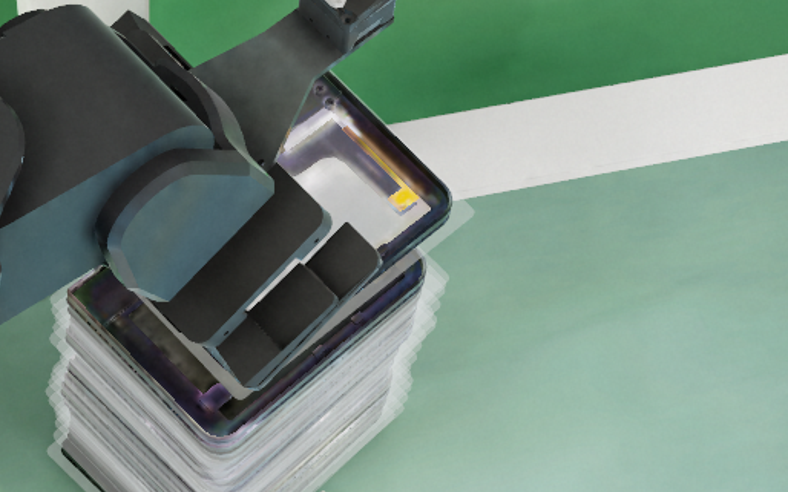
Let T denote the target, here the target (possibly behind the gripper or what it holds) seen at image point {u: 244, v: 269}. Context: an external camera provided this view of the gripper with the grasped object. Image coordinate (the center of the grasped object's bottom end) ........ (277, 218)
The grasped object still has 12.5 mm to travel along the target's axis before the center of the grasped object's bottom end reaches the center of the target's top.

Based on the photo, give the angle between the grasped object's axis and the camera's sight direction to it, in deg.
29
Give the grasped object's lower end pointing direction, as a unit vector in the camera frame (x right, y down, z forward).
[-0.15, 0.47, 0.87]
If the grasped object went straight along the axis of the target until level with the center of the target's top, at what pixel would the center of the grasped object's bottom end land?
(275, 233)
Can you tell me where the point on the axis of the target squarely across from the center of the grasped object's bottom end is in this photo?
(246, 255)
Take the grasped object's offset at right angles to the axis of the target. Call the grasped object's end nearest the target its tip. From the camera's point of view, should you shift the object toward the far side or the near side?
The near side
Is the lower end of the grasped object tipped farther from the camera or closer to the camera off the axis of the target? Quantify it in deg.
0°
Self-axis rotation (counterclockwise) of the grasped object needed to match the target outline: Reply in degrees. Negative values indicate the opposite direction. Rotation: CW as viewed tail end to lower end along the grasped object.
+1
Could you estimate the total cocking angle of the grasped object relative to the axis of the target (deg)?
1
